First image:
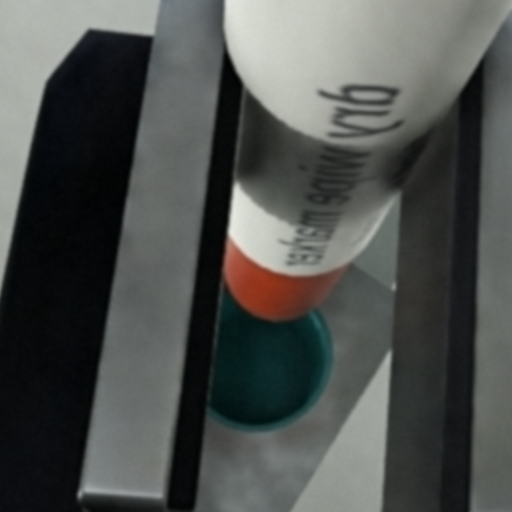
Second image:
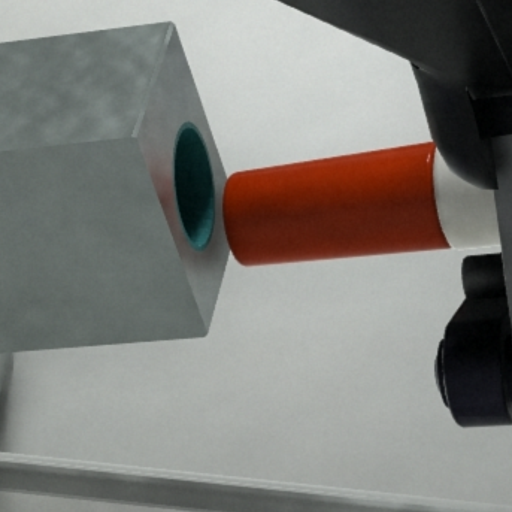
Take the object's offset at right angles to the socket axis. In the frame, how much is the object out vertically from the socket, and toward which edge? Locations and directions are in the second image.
6.0 mm, toward the bottom edge

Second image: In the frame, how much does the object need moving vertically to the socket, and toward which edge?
6.0 mm, toward the top edge

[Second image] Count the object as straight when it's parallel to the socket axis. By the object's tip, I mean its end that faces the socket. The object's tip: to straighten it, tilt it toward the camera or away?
Toward, by 2°.

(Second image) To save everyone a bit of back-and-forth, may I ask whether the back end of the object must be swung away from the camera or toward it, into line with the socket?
Away

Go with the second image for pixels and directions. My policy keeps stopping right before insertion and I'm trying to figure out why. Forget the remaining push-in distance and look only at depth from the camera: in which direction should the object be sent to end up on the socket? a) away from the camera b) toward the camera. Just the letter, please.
b
